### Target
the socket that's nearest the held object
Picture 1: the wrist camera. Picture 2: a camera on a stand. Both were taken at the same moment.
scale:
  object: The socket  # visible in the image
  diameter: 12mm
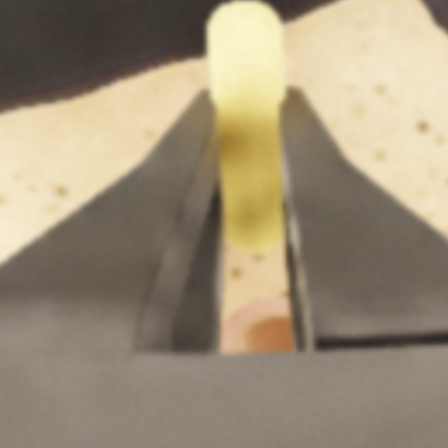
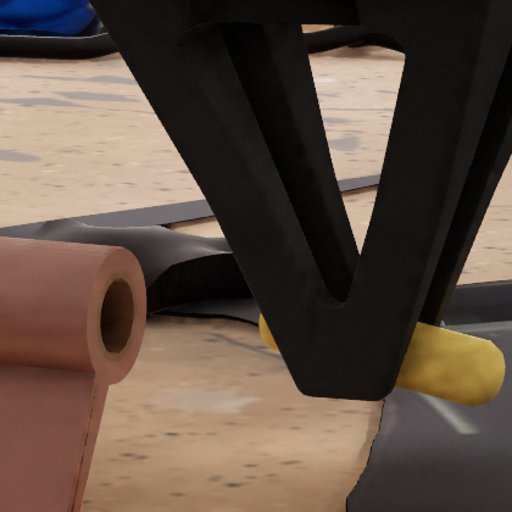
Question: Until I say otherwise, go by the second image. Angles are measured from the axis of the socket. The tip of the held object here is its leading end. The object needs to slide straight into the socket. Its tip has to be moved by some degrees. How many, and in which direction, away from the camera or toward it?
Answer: 2 degrees, away from the camera.
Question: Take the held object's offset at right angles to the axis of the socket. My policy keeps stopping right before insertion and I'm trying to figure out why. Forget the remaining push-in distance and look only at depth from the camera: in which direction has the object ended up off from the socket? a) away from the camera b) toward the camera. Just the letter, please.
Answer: a
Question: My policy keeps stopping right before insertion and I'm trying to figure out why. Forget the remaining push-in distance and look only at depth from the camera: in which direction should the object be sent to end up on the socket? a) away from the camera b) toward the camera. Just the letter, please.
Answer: b
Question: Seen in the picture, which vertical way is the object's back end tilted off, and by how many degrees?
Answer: Down, 9°
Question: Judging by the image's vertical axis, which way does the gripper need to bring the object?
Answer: Down
